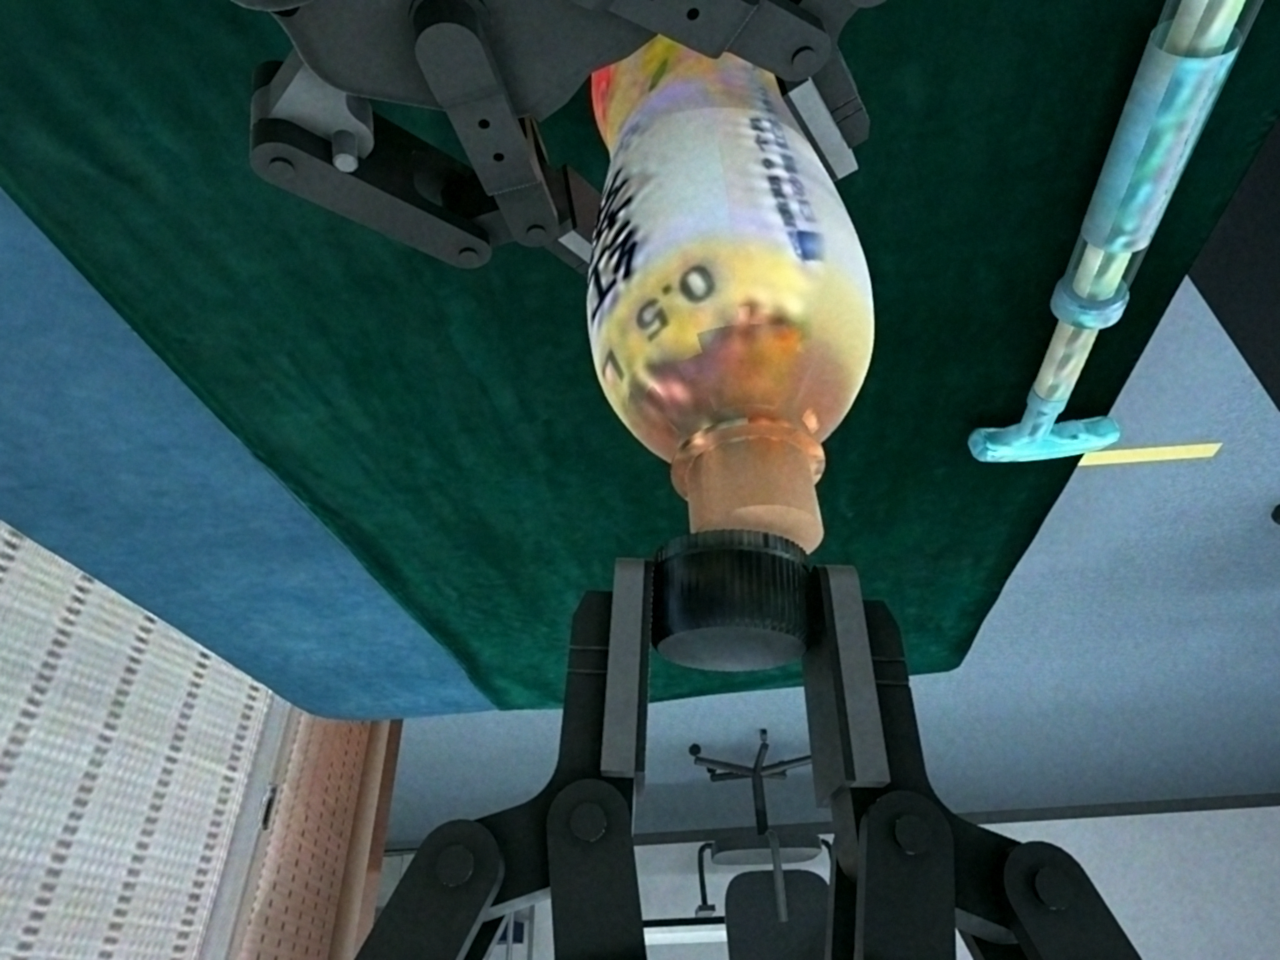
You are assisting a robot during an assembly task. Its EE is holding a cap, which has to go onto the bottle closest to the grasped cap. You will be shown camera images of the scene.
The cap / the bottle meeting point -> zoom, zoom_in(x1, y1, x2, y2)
zoom_in(530, 420, 890, 780)
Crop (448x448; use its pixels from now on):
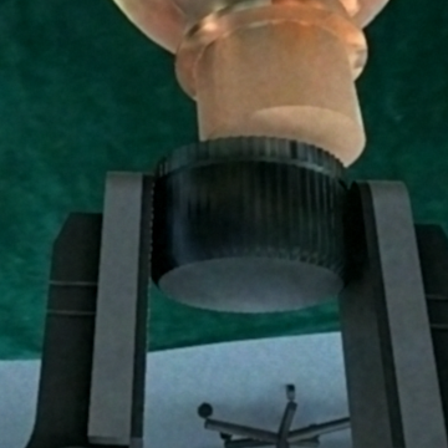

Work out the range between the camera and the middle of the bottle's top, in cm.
14.3 cm

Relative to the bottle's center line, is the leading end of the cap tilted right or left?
Right

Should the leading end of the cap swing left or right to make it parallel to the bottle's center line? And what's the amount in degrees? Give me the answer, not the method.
Left, 4.5°

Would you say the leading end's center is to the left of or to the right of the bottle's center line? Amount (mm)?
Left, 5.8 mm

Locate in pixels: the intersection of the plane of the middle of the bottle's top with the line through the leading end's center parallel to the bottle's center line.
(245, 163)

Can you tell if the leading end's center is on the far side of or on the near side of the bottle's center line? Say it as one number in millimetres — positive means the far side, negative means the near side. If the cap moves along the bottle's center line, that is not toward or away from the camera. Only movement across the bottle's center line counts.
+2.9

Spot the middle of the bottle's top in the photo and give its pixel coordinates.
(282, 150)

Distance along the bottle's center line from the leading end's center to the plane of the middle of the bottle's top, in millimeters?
2.6 mm

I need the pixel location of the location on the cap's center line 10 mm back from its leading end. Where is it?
(249, 240)

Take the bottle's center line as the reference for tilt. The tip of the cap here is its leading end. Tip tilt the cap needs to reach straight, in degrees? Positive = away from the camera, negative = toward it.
+4.4°

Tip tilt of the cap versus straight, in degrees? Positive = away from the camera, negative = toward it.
-4.4°

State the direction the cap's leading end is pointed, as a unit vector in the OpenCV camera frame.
[0.04, -0.87, 0.50]

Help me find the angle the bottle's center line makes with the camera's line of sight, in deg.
60.5°

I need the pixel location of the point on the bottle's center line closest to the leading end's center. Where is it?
(284, 165)

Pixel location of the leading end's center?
(247, 178)
